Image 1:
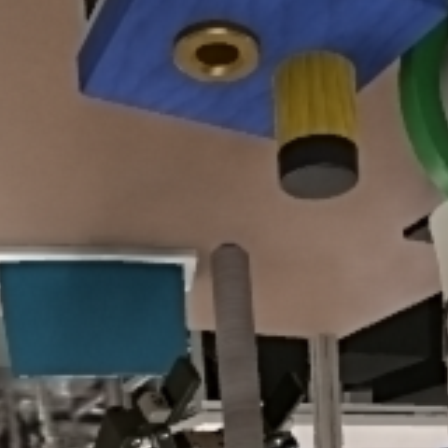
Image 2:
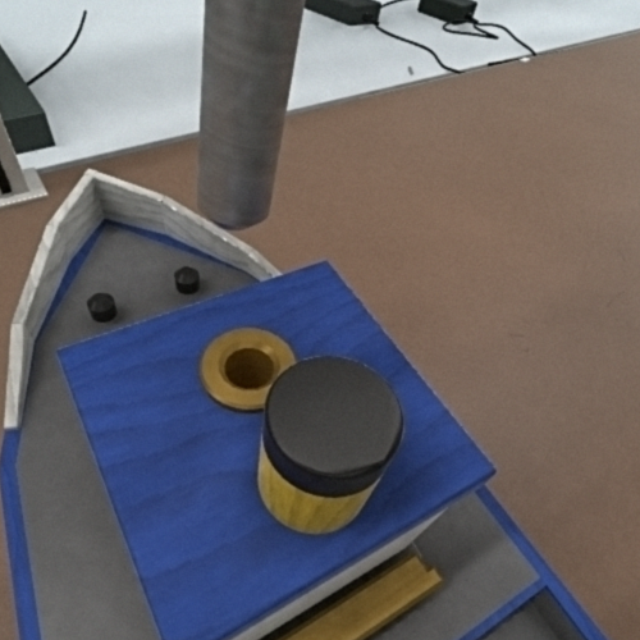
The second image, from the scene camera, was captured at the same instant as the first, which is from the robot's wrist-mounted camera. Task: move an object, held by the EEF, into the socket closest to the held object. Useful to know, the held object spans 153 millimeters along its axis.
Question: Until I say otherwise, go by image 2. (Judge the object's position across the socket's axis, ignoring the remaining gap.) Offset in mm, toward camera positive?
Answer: 3.1 mm
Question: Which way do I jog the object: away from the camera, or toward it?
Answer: away
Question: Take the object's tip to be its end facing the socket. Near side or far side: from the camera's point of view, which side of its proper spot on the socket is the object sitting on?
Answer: Near side
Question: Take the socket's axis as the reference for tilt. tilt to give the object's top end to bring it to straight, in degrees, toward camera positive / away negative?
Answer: +6°
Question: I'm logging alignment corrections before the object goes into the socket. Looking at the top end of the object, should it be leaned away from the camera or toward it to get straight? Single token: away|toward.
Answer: toward
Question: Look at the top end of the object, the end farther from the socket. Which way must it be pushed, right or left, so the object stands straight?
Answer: Left
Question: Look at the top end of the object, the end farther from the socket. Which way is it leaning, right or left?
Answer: Right
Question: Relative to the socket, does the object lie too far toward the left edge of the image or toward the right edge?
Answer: It lies too far toward the left edge.
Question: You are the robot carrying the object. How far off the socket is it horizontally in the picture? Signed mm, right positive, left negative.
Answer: -2.6 mm
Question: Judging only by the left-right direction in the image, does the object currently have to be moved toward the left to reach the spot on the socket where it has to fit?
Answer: No
